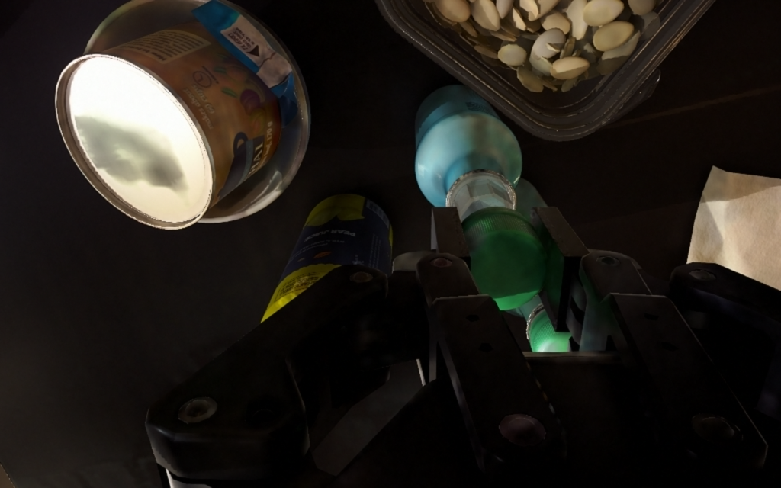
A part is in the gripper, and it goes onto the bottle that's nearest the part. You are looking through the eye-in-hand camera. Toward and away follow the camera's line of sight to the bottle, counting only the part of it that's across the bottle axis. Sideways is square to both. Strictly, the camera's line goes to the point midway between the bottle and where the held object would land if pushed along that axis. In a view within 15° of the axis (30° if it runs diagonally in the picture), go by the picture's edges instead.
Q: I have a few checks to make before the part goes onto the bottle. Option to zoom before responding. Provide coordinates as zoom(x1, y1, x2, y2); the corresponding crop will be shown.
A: zoom(440, 170, 600, 330)
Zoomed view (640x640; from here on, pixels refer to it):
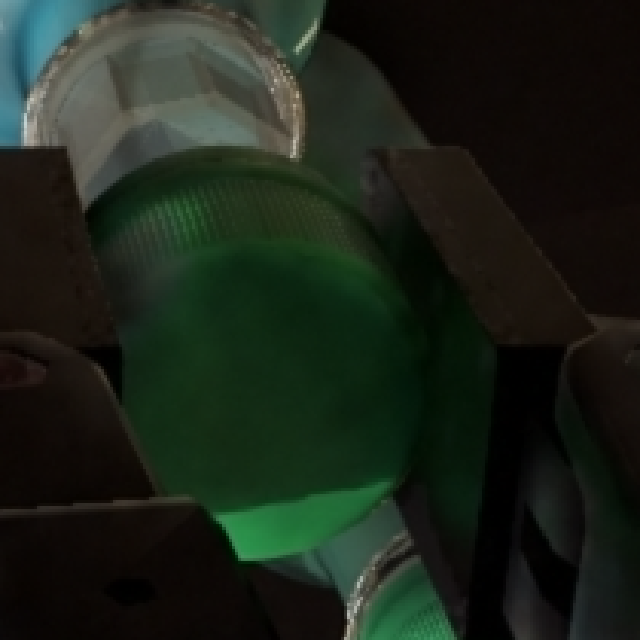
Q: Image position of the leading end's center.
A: (212,296)
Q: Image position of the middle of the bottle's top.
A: (187,205)
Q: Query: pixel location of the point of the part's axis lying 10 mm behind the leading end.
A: (234,354)
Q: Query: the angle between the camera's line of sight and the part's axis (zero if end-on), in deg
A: 26
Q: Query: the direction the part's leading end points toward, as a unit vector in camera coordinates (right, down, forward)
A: [0.01, -0.41, 0.91]
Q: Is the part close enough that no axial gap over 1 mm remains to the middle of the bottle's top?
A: no
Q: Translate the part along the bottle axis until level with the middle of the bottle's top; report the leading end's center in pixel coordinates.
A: (174,185)
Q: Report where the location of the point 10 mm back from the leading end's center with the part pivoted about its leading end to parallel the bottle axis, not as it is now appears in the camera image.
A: (232,353)
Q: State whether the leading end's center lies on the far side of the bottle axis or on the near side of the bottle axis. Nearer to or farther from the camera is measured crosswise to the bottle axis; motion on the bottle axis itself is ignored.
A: near side
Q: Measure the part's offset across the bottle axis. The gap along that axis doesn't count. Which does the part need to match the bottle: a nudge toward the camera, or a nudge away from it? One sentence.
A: It needs a nudge away from the camera.
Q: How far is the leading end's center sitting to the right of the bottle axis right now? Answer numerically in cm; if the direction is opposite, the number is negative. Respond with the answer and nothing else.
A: -0.05
